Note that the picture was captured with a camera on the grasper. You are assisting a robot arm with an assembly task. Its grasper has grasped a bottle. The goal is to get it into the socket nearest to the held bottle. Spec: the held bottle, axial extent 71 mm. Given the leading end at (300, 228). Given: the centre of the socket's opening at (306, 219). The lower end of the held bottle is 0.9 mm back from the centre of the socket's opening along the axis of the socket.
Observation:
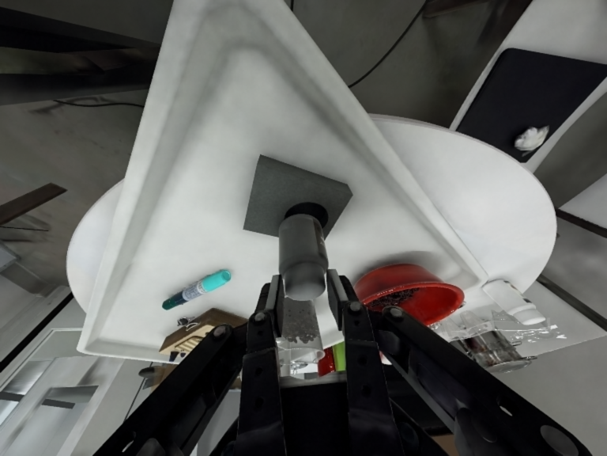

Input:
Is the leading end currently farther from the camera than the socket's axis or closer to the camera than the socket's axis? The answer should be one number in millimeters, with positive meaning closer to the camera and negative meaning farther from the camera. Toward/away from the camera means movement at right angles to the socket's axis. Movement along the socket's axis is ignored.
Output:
-10.6
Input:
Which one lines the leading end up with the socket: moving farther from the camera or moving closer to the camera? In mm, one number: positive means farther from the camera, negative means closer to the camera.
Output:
-10.6
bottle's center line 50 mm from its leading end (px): (303, 268)
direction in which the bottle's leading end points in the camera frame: [-0.08, -0.65, 0.75]
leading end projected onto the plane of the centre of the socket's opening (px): (299, 228)
